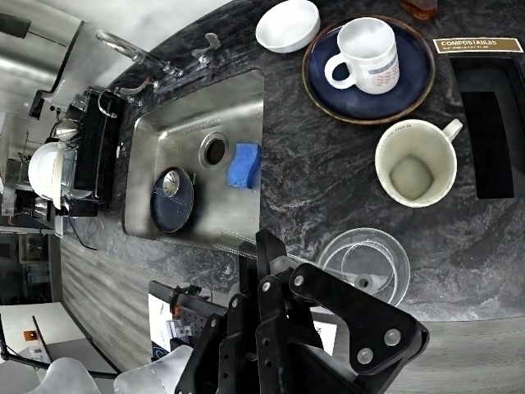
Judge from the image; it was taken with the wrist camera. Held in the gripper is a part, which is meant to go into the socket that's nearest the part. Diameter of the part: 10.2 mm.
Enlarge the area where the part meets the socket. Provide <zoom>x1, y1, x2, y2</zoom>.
<zoom>300, 240, 400, 340</zoom>
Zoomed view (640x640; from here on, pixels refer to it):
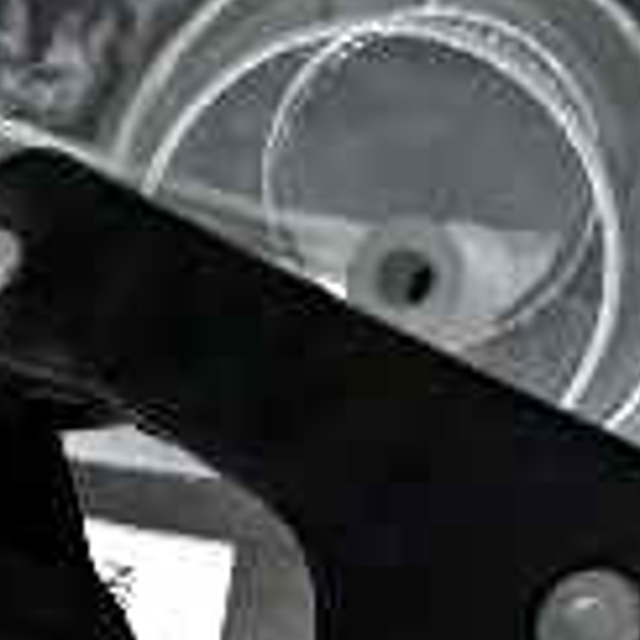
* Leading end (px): (333, 256)
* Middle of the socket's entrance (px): (404, 277)
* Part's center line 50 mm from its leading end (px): (235, 229)
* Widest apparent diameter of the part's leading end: 55 px
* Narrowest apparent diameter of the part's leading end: 50 px
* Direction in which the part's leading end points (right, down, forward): [0.62, 0.37, 0.69]
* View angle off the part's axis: 19°

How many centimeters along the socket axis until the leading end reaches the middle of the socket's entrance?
Unclear at this size: roughly 0.20 to 3.50 cm. A closer look would help.
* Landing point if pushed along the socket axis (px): (360, 268)

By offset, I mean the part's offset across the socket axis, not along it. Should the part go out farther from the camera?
No

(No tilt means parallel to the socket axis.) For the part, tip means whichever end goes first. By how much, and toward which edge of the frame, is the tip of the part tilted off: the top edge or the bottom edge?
3° toward the top edge

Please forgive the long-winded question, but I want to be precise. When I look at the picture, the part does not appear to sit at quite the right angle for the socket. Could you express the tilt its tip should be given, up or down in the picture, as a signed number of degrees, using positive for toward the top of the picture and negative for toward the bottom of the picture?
-3°

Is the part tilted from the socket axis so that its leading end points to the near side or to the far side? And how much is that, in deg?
Near side, 1°

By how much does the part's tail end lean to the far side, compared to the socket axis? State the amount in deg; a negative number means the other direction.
1
